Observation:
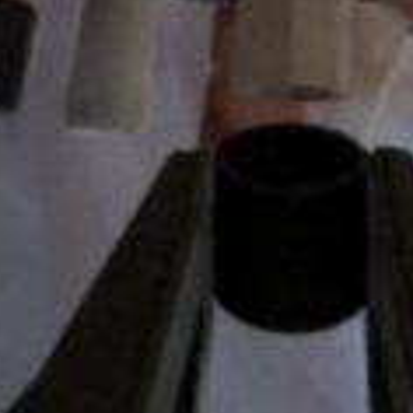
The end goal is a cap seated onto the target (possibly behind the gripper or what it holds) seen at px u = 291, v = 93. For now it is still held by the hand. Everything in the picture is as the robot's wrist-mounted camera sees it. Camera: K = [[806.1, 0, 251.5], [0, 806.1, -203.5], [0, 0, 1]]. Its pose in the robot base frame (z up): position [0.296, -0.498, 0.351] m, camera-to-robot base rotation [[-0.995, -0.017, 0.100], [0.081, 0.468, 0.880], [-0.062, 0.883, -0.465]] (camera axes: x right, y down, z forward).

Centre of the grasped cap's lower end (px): (290, 153)
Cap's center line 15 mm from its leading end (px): (290, 276)
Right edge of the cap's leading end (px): (372, 155)
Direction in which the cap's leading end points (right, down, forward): [0.00, -1.00, 0.00]
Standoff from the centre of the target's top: 7 mm
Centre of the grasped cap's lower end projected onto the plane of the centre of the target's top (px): (292, 90)
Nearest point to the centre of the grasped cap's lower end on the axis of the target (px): (289, 154)
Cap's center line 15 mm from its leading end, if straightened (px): (285, 297)

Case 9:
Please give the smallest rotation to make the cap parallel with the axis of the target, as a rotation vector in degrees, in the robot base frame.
[28, 1, 0]

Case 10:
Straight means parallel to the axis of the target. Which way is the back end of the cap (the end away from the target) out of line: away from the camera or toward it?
Away from the camera

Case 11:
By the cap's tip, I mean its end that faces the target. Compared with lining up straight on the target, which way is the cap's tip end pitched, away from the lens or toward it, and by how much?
Toward the lens, 28°

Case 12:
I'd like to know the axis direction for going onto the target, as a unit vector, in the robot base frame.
[0.00, 0.00, -1.00]

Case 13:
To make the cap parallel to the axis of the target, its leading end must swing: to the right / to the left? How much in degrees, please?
Right, 2°

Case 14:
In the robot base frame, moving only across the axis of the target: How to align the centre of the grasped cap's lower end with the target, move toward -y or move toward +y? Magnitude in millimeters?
Unclear from this view: probably between 3 mm -y and 10 mm +y. I'd look again from closer, or from another side.

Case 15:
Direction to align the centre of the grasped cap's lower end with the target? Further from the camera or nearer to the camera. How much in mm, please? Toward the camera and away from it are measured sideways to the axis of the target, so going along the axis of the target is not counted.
Unclear from this view: probably between 4 mm nearer and 9 mm further. I'd look again from closer, or from another side.
